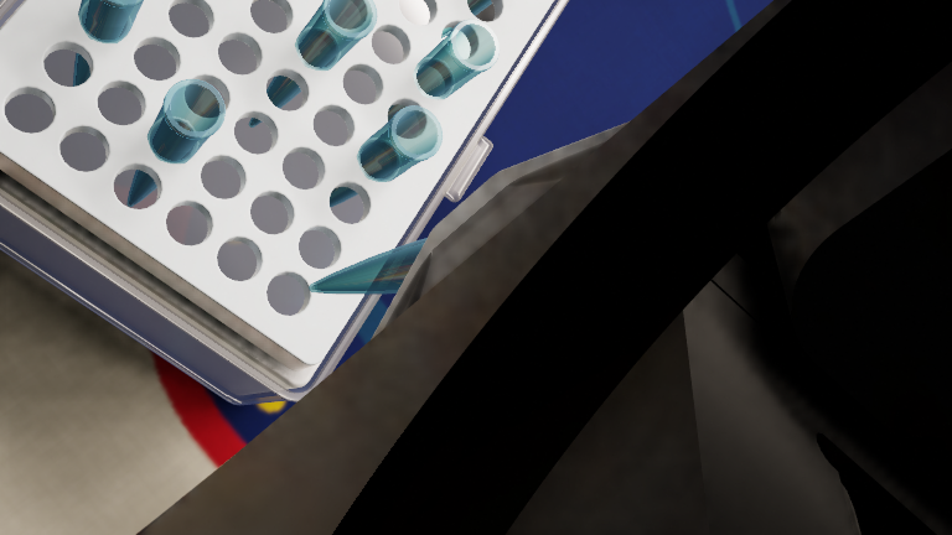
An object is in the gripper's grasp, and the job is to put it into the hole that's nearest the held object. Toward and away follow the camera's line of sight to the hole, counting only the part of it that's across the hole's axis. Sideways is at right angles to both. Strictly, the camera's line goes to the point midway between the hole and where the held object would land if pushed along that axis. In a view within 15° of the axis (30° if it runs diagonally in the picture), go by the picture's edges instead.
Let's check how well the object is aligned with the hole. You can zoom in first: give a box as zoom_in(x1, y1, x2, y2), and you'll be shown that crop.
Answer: zoom_in(200, 210, 390, 400)
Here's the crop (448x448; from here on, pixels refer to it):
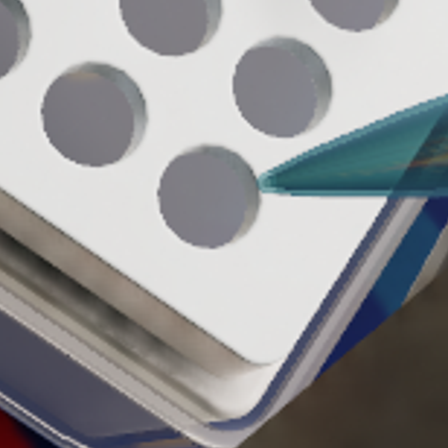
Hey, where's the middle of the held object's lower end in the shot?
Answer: (267, 182)
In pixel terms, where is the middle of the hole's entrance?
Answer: (209, 196)
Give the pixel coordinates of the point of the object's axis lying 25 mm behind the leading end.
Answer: (415, 153)
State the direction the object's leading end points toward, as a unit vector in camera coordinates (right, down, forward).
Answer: [-0.48, 0.09, 0.87]
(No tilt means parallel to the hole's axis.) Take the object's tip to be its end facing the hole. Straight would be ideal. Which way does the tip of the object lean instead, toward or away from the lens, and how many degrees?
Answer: Toward the lens, 2°
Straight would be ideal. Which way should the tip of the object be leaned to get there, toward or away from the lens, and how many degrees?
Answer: Away from the lens, 2°
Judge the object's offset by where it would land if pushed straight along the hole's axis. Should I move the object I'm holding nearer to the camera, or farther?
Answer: I should move it farther.
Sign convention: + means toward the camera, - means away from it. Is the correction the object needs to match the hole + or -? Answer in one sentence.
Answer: The correction is -.
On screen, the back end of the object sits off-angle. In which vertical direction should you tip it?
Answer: Up
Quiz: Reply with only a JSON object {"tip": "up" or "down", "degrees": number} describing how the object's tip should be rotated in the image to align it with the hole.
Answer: {"tip": "down", "degrees": 6}
